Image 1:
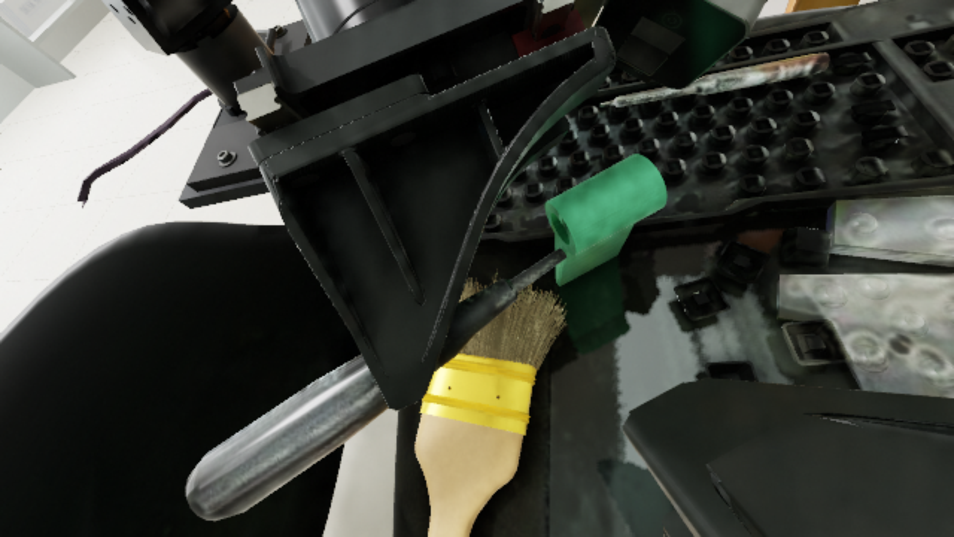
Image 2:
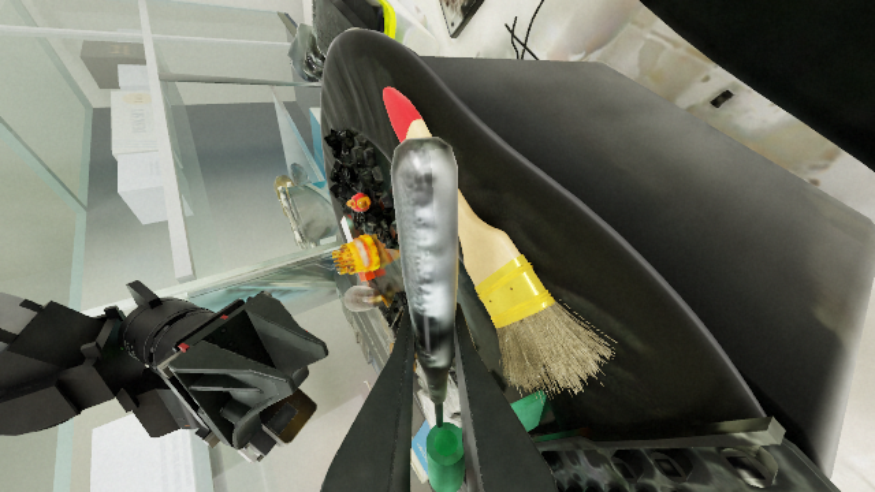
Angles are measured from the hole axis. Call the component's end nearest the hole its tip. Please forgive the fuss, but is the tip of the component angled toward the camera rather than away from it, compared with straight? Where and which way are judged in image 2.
Yes

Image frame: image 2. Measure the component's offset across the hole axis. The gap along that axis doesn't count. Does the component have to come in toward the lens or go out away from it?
in

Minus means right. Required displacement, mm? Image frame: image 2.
-3.3 mm

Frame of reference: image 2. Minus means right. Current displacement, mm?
3.3 mm

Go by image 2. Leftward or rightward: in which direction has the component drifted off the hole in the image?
Leftward
